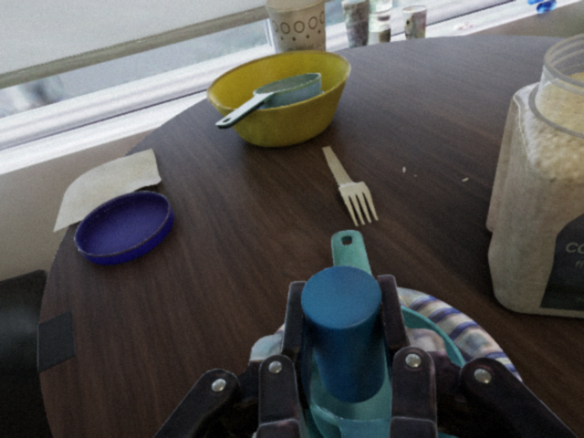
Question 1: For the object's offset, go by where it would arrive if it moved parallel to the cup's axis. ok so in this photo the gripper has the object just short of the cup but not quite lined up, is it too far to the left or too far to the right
too far to the left
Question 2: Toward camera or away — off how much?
2 mm toward the camera.
